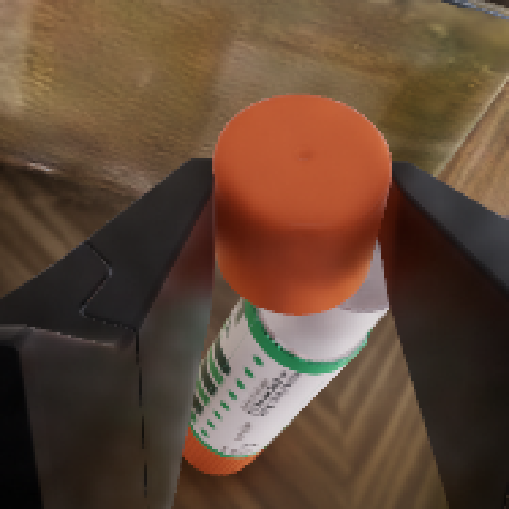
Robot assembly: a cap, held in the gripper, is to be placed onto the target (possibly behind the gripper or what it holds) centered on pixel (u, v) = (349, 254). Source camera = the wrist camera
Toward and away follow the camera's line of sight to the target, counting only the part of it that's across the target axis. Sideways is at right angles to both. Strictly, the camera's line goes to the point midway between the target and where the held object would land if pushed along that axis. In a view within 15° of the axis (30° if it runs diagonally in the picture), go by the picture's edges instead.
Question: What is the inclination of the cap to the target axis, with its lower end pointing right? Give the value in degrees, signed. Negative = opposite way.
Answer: 14
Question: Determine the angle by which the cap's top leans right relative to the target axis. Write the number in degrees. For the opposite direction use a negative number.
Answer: -14
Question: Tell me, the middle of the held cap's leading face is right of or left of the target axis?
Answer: Left
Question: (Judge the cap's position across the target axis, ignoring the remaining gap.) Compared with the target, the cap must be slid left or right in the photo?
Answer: Right
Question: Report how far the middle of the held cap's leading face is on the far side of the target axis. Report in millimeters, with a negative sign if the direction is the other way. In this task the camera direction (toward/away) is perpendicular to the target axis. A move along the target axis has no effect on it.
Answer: -11
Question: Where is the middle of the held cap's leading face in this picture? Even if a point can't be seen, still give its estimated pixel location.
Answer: [293, 244]
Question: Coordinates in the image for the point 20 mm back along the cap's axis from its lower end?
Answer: [301, 167]
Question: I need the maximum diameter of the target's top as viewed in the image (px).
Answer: 130 px
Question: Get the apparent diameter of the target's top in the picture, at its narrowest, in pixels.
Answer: 99 px
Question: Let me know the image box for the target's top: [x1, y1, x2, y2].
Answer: [289, 201, 408, 313]
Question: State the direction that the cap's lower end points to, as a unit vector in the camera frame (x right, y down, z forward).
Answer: [-0.03, 0.67, 0.75]
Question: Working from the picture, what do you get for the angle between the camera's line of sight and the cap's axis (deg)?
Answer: 34°
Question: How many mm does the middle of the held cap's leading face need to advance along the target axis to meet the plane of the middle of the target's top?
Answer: 7 mm
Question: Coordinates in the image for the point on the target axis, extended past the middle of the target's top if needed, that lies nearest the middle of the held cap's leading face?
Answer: [366, 233]
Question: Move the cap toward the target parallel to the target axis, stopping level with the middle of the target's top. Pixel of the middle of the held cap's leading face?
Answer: [279, 266]
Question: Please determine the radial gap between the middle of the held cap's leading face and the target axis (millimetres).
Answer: 14 mm
